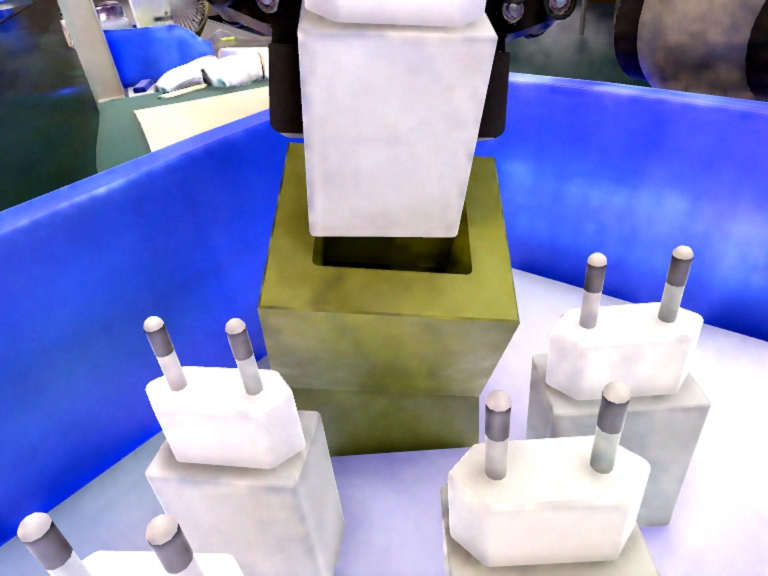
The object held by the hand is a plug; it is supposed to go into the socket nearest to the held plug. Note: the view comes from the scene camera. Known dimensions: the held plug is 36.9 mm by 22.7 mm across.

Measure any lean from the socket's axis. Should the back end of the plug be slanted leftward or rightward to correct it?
It should be slanted rightward.
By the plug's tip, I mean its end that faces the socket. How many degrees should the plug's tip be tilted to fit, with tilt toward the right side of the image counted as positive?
-1.8°
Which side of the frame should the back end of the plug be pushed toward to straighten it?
Right
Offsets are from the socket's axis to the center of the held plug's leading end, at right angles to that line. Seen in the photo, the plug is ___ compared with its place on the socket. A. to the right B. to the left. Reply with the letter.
B
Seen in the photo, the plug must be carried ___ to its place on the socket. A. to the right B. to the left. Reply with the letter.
A
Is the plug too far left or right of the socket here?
left
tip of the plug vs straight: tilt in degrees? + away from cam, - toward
-8.5°
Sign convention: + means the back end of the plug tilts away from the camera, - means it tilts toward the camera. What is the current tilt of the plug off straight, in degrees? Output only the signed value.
+8.5
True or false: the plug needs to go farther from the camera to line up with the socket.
False
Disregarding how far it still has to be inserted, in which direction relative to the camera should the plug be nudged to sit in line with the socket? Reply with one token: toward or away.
toward
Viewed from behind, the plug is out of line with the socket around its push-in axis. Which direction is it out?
Counterclockwise
